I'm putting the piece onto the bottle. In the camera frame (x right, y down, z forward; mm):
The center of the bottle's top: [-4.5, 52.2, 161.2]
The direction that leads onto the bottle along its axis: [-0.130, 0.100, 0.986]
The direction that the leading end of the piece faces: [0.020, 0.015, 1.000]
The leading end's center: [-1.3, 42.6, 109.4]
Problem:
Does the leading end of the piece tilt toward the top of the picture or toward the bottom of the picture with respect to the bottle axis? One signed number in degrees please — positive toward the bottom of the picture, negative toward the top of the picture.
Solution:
-5

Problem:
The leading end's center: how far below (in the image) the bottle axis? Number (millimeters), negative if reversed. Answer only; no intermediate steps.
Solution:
-4

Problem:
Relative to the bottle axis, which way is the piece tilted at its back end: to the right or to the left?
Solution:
left

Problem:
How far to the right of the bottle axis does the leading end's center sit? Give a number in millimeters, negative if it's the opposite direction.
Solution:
-4
